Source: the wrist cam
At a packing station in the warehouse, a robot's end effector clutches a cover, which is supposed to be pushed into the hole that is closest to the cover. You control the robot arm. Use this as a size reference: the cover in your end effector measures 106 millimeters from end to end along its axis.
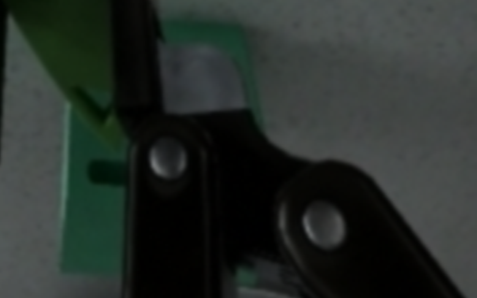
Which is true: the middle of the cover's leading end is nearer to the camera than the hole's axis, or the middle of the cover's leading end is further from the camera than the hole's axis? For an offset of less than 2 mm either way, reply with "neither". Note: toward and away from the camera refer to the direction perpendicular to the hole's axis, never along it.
Nearer

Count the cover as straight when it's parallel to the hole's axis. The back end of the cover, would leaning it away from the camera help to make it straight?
Yes

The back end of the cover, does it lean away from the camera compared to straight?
No

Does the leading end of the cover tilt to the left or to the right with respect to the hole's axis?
Right
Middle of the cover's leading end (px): [116, 144]
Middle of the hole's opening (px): [117, 173]
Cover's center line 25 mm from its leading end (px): [99, 87]
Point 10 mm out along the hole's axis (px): [120, 151]
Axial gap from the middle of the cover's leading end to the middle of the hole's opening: 18.3 mm
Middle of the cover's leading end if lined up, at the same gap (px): [123, 132]
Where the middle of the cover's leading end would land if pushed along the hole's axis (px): [110, 186]
